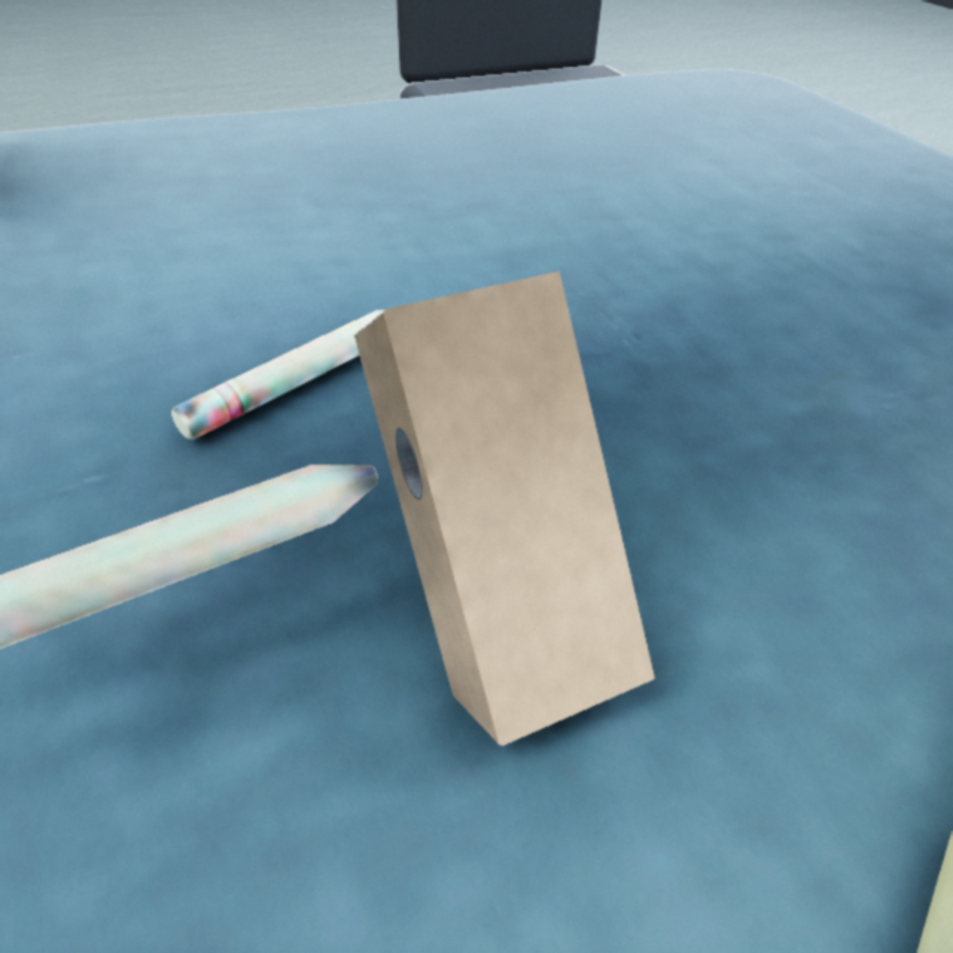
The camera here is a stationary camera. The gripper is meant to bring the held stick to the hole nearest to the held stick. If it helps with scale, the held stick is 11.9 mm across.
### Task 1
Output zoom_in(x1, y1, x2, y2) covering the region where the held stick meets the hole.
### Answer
zoom_in(110, 290, 480, 660)
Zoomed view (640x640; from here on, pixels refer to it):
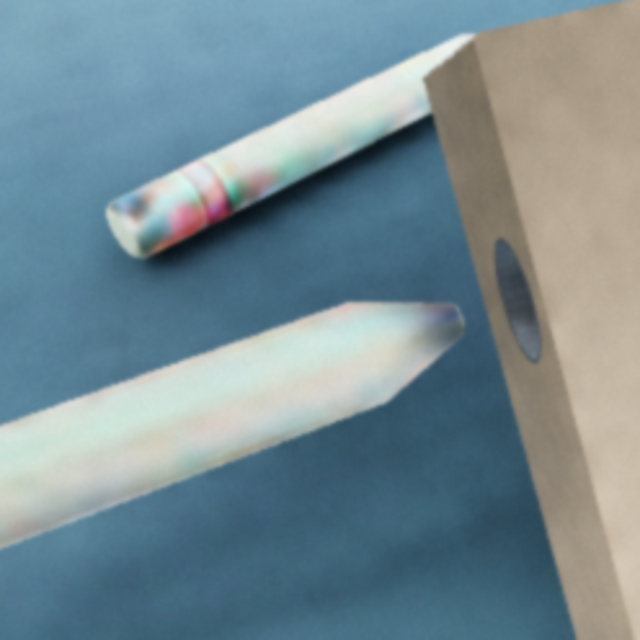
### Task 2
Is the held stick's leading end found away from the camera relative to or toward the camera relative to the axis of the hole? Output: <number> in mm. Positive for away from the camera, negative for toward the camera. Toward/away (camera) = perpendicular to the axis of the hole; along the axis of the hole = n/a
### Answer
2.5
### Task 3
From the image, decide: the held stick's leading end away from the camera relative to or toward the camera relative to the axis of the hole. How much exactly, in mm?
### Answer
away, 2.5 mm
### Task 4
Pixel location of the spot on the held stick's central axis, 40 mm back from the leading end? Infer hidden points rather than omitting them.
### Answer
(109, 447)
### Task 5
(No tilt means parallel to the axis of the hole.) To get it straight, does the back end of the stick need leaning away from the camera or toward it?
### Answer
Toward the camera
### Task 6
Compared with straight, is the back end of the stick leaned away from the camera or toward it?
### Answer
Away from the camera
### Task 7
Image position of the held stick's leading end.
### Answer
(460, 318)
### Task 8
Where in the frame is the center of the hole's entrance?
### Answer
(517, 301)
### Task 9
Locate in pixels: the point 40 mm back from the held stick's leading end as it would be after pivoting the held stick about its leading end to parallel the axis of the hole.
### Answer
(98, 423)
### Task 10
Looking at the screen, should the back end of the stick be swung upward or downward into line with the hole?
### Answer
upward
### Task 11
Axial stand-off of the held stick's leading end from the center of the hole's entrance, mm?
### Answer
6.4 mm
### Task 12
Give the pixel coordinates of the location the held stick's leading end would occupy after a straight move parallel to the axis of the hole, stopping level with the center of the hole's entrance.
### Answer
(512, 303)
